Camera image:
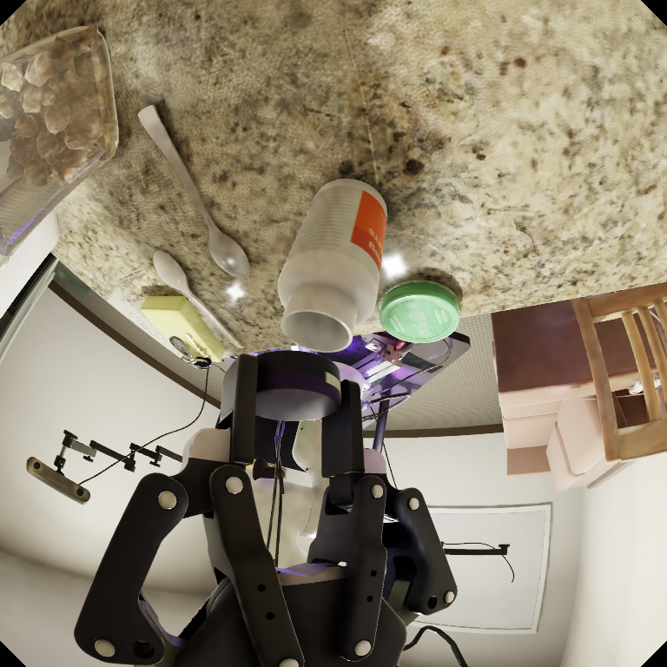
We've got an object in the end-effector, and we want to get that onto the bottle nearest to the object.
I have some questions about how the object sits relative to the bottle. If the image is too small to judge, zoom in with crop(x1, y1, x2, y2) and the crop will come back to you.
crop(230, 260, 400, 430)
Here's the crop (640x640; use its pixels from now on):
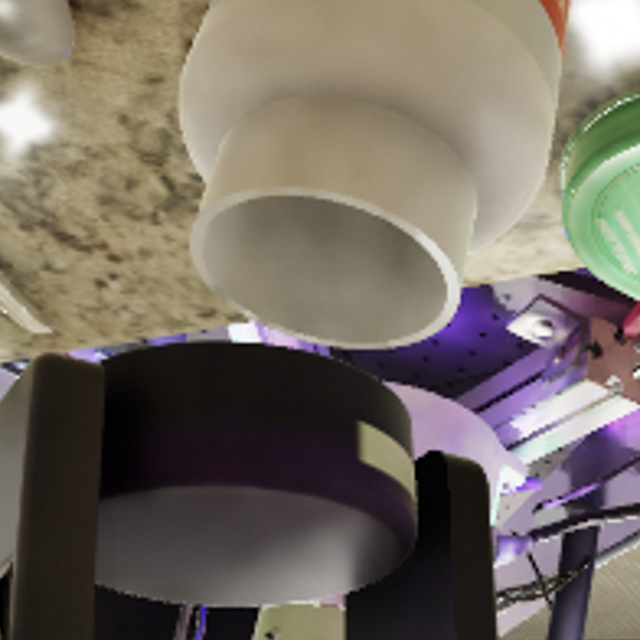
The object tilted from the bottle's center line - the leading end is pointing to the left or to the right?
Left
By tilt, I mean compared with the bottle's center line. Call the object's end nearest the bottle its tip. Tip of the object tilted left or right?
Left
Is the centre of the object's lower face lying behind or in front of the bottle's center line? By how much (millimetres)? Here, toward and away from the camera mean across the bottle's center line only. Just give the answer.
In front, 4.1 mm
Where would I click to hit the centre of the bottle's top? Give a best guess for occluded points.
x=322, y=275
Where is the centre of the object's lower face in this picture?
x=227, y=430
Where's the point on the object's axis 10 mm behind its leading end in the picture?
x=225, y=515
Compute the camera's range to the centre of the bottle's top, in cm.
14.4 cm
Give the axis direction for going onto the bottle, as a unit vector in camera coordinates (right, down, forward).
[0.19, -0.81, 0.55]
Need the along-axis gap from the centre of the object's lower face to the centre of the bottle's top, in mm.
25.1 mm
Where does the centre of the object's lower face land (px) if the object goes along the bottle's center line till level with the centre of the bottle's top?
x=281, y=244
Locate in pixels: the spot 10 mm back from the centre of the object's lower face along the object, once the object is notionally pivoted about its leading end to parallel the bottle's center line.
x=204, y=513
